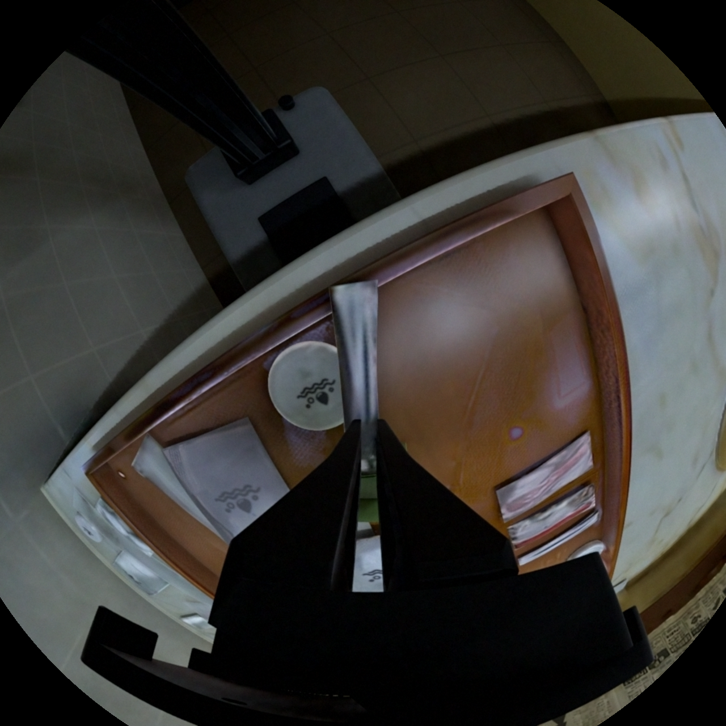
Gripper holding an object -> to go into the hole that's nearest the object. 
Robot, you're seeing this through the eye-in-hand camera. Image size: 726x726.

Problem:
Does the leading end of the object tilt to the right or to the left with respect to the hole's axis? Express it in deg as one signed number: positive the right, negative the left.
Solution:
0

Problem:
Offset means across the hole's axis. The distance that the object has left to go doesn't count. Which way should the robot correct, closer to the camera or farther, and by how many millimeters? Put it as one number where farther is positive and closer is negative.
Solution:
+2.1 mm

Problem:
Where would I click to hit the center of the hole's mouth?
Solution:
[364, 474]

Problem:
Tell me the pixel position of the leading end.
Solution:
[365, 477]

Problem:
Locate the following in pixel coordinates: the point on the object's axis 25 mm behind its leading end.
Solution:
[362, 428]

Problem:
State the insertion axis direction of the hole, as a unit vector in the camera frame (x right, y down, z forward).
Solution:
[0.05, 0.95, 0.30]

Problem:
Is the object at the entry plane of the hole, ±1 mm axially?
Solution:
yes

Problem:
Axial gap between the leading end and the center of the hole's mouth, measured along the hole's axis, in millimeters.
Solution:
0.2 mm

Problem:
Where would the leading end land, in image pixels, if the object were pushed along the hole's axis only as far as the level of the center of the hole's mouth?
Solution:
[365, 477]

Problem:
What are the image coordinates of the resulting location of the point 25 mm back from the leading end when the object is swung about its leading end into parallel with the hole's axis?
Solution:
[362, 428]
